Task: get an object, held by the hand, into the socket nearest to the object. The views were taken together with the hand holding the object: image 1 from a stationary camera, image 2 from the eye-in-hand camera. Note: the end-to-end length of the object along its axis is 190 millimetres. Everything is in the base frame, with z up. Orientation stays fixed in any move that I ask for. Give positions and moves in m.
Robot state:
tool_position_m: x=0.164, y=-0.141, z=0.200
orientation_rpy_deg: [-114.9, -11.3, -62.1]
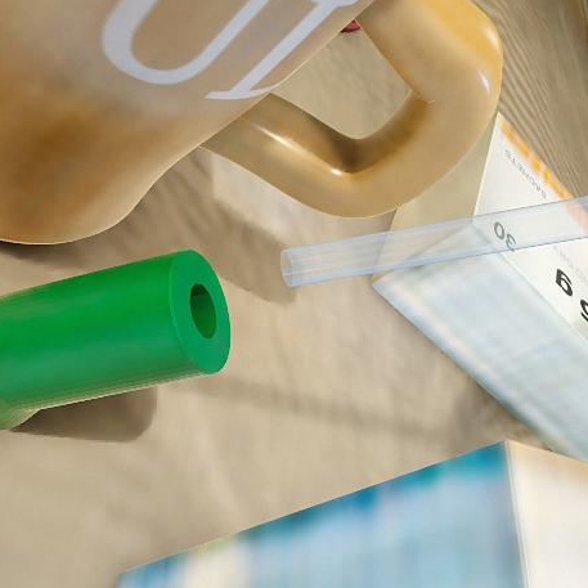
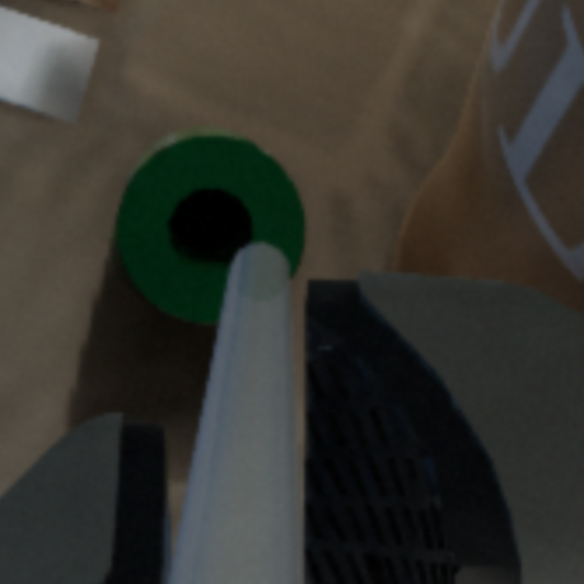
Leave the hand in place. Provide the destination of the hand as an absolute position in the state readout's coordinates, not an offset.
x=0.164, y=-0.141, z=0.200
